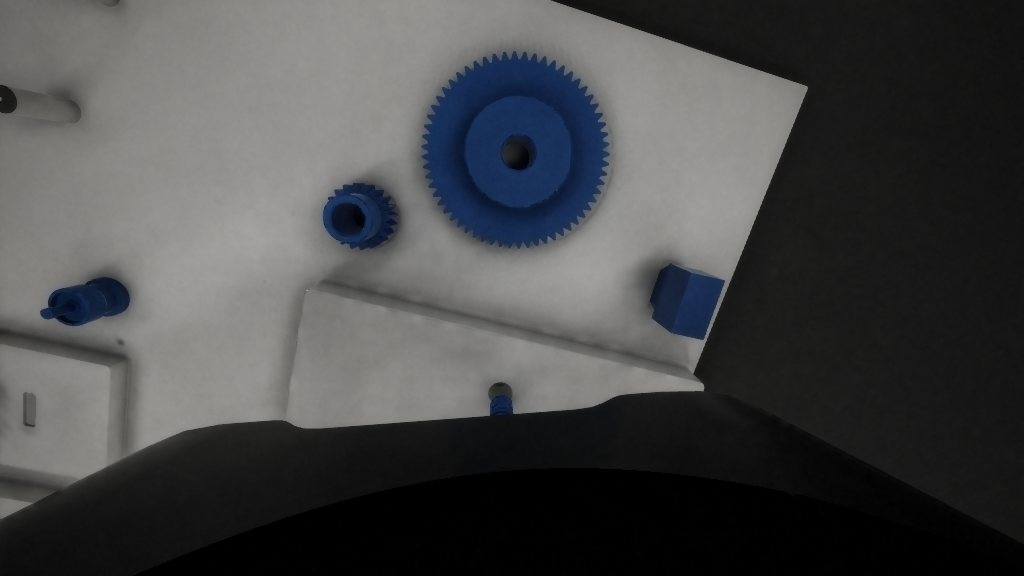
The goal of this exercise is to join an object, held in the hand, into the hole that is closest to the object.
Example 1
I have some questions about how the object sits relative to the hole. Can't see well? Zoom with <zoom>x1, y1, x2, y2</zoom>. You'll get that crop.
<zoom>460, 350, 560, 450</zoom>
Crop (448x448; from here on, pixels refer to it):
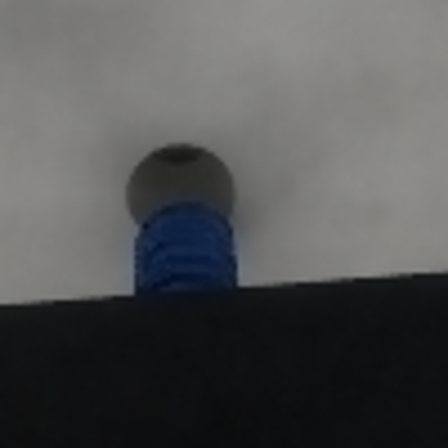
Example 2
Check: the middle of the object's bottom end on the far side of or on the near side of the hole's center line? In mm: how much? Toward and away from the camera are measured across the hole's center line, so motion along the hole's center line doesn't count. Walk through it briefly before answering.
Leading end at x=184, y=243, hole at x=181, y=195
Gap along the axis ≈ 3.1 mm
Pushed straight in, it lands at x=184, y=223
Its miss has a component of 28.4 px to the far side
Scale that way ≈ 10.85 px/mm
Offset = 28.4 / 10.85 = 2.6 mm
Answer: far side, 2.6 mm
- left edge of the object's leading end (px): x=134, y=245
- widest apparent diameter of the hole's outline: 106 px
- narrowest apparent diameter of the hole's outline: 96 px
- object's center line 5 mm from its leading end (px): x=185, y=276
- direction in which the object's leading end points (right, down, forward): [-0.04, -0.25, 0.97]
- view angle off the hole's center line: 29°
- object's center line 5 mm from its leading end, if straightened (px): x=186, y=275
